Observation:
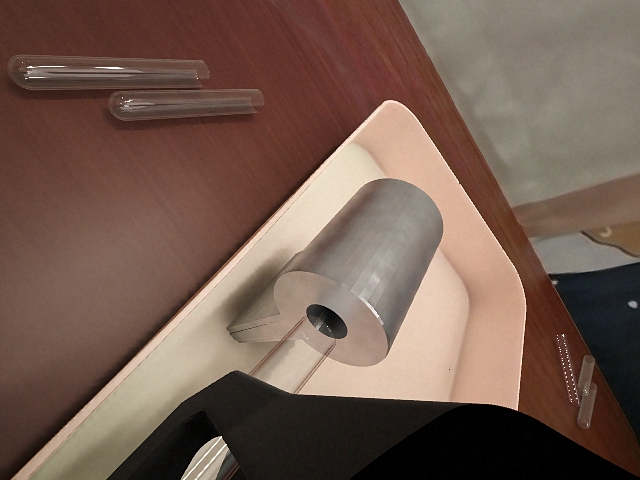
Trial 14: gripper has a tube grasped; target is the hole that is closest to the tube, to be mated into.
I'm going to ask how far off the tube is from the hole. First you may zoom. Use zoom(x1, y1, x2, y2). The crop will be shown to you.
zoom(210, 260, 370, 420)
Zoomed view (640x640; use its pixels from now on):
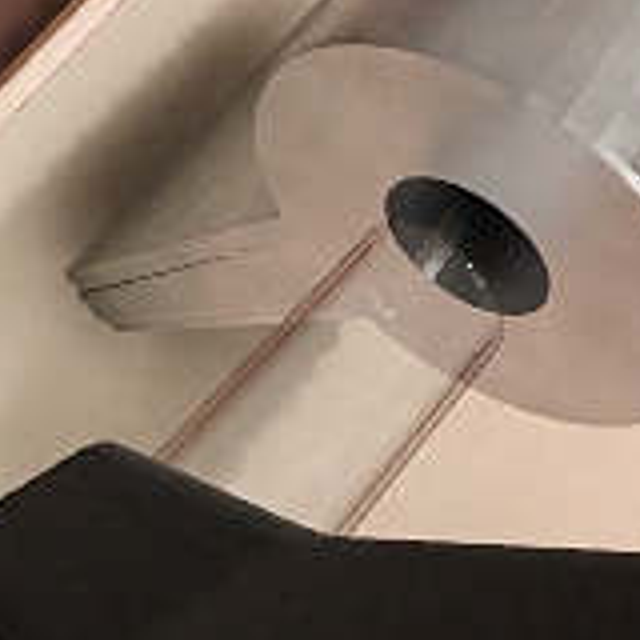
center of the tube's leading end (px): [432, 289]
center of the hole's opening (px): [465, 247]
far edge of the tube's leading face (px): [406, 327]
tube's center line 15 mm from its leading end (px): [294, 447]
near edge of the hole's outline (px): [494, 205]
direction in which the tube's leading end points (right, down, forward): [0.56, -0.45, 0.70]
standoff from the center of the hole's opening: 3 mm
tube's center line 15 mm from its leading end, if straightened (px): [308, 472]
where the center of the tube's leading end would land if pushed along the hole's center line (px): [452, 260]

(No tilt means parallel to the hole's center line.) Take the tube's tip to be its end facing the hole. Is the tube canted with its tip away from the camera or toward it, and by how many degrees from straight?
Tip away from the camera, 5°

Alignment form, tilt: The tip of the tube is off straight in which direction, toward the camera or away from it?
The tip is off straight by 5° away from the camera.

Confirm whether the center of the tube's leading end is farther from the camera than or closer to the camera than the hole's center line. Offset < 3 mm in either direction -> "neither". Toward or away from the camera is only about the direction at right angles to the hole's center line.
neither

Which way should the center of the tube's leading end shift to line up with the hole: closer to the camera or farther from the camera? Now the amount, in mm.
closer, 2 mm

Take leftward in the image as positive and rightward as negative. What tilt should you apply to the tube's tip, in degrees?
6°

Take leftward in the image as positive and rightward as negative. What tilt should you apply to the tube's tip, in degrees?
6°

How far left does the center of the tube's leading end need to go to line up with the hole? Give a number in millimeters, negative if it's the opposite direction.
0
